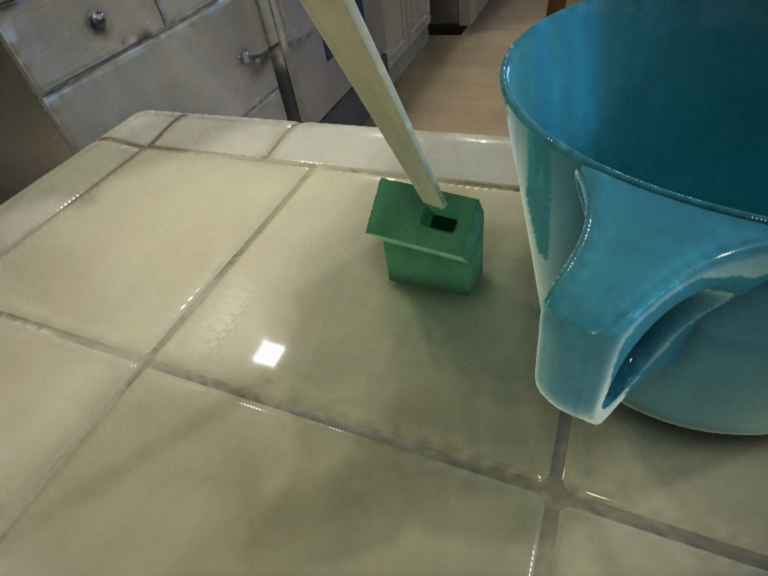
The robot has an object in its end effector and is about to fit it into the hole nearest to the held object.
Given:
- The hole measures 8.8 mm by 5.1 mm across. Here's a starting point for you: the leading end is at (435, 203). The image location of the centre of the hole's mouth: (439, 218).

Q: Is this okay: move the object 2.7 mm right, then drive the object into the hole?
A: Not yet. That move goes the wrong way. Tilt the object's tail end 5 degrees down in the image, pivoting on its leading end. Turn it 4 degrees counterclockwise, as seen from its tail end. Move the object 2.7 mm left. Then push it straight in.
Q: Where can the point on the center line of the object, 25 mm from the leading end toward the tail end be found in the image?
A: (407, 154)
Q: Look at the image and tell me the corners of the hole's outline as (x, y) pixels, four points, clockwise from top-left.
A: (424, 204), (459, 212), (453, 233), (418, 224)
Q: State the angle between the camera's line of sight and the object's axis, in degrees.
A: 19
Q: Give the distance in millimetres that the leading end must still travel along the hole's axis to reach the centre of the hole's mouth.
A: Hard to tell from nearly end-on: roughly 15 to 28 mm. A look from the side would help.
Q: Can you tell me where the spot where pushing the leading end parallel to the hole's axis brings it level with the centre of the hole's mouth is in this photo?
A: (450, 220)
